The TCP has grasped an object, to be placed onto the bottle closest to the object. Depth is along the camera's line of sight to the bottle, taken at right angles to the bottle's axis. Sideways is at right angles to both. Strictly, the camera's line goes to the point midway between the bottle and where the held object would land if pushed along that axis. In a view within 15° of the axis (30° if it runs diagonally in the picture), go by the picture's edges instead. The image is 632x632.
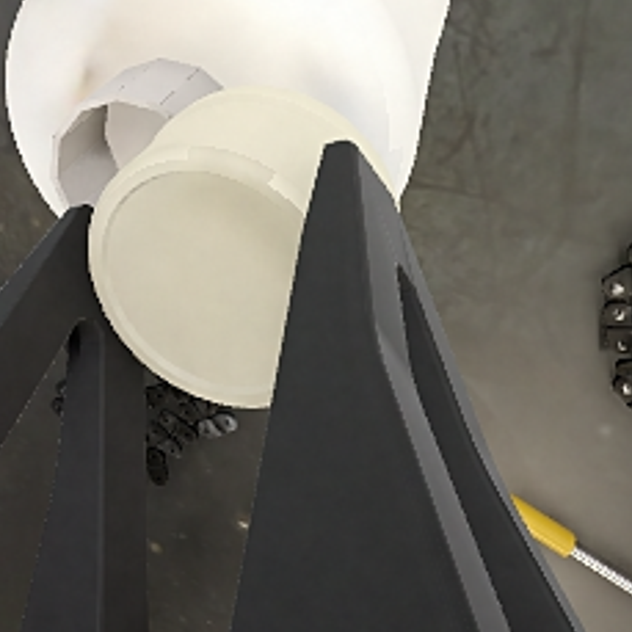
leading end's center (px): (268, 205)
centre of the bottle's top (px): (129, 179)
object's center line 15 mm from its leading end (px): (236, 249)
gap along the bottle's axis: 7.9 mm

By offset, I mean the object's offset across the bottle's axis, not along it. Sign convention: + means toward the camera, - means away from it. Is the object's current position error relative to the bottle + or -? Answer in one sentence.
The error is +.

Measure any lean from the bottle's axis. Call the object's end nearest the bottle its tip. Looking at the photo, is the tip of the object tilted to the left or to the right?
To the right.

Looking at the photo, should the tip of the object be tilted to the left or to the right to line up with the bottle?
To the left.

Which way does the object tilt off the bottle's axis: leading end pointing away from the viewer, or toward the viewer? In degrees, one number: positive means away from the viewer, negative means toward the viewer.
1
